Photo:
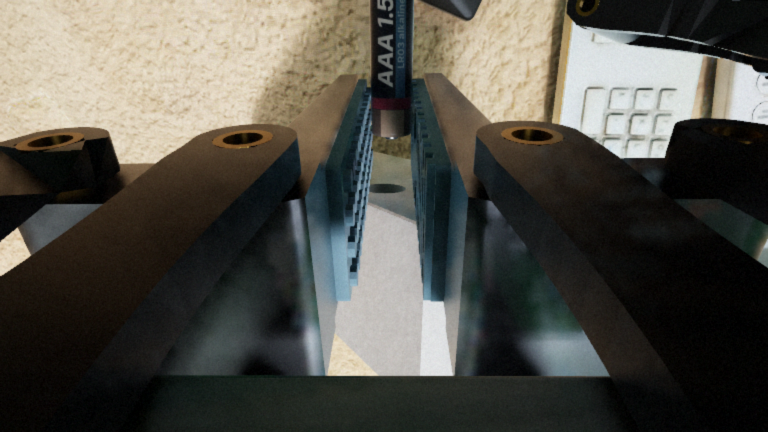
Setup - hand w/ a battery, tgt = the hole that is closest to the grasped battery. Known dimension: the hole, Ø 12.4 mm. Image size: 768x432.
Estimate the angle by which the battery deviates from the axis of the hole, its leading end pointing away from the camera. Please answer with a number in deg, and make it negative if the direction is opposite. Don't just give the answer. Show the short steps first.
Leading end at [391, 138]
30 mm back along its center line: [391, 9]
If it were straight, that would be at [393, 11]
The difference has a component of 2.0 px towards the camera
At about 0.74 px/mm, that's 2.0 / 0.74 = 2.7 mm
Its rear end leans asin(2.7 / 30) = 5° that way, so its leading end points away from the camera
Answer: 5
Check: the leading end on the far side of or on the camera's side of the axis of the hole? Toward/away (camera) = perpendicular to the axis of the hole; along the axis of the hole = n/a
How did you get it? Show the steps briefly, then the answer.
Leading end at [391, 138], hole at [384, 188]
Gap along the axis ≈ 14.8 mm
Pushed straight in, it lands at [390, 194]
Its miss has a component of 6.1 px towards the camera
Scale that way ≈ 0.82 px/mm
Offset = 6.1 / 0.82 = 7.4 mm
Answer: Camera's side
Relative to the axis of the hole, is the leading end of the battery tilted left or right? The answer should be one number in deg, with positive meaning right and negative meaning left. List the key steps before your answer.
Leading end at [391, 138]
30 mm back along its center line: [391, 9]
If it were straight, that would be at [393, 11]
The difference has a component of 1.9 px left
At about 4.26 px/mm, that's 1.9 / 4.26 = 0.4 mm
Its rear end leans asin(0.4 / 30) = 1° that way, so its leading end points right
Answer: 1
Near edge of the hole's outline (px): [383, 193]
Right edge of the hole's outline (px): [406, 188]
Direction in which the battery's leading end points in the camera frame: [0.00, 0.93, 0.36]
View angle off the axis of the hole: 77°
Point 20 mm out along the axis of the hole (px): [384, 115]
